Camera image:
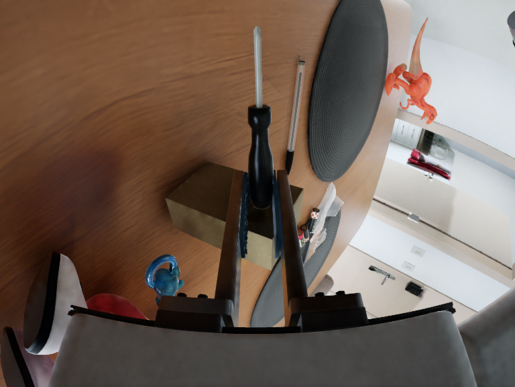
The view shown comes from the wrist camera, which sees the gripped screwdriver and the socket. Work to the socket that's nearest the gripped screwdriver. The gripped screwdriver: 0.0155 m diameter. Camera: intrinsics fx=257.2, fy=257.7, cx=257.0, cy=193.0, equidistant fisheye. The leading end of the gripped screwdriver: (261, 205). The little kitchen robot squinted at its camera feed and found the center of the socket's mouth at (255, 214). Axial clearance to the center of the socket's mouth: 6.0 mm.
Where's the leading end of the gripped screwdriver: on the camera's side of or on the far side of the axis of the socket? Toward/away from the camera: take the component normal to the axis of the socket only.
Far side
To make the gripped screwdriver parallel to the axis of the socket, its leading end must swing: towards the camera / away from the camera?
Away
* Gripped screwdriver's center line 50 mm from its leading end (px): (260, 134)
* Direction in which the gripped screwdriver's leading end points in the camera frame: [0.03, 0.81, 0.59]
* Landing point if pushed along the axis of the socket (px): (261, 211)
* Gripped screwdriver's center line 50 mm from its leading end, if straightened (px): (260, 135)
